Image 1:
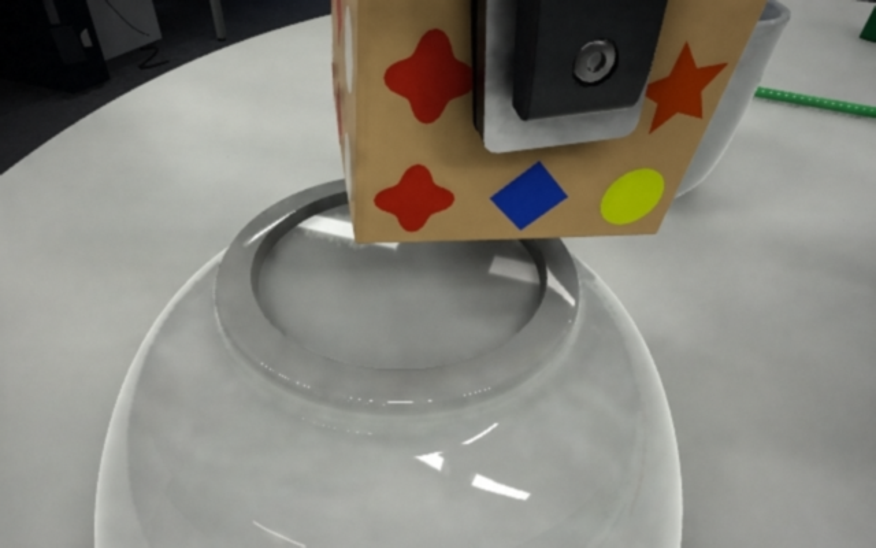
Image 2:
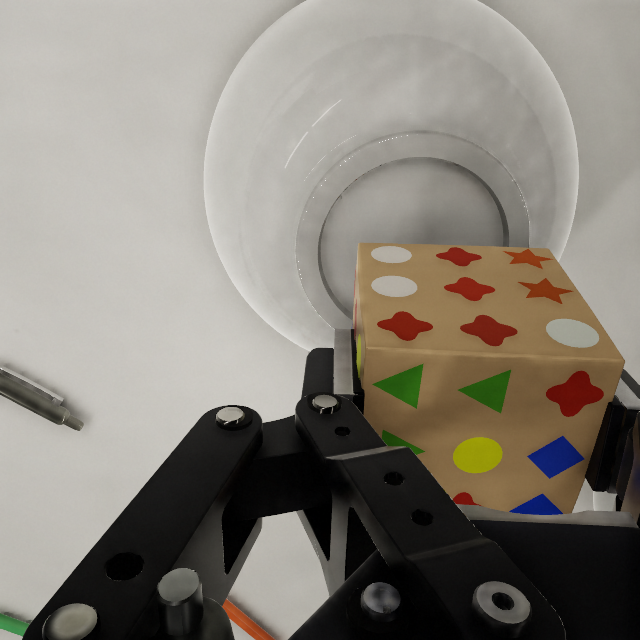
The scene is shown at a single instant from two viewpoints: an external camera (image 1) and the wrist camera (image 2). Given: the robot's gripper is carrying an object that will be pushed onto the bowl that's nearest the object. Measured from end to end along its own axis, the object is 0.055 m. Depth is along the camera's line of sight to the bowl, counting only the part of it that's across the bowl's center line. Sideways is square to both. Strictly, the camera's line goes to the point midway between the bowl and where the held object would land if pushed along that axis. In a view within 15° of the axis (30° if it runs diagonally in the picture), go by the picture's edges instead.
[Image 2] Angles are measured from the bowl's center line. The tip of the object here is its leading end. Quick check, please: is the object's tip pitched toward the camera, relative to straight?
Yes

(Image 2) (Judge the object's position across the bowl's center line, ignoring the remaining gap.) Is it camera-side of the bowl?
No.

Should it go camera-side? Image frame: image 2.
Yes.

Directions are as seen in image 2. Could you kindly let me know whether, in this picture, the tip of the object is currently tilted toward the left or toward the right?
The tip is tilted toward the right.

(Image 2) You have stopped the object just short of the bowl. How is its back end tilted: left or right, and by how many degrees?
Left, 4°
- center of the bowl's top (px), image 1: [401, 269]
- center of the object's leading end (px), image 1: [475, 161]
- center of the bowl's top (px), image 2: [411, 250]
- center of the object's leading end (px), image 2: [441, 325]
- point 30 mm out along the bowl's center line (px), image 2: [428, 289]
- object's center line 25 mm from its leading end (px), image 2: [454, 374]
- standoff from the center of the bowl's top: 20.3 mm
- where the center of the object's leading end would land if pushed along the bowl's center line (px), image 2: [429, 296]
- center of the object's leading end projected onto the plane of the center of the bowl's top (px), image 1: [467, 243]

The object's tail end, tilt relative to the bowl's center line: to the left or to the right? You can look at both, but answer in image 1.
right

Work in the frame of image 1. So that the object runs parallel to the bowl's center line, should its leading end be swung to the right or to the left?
right
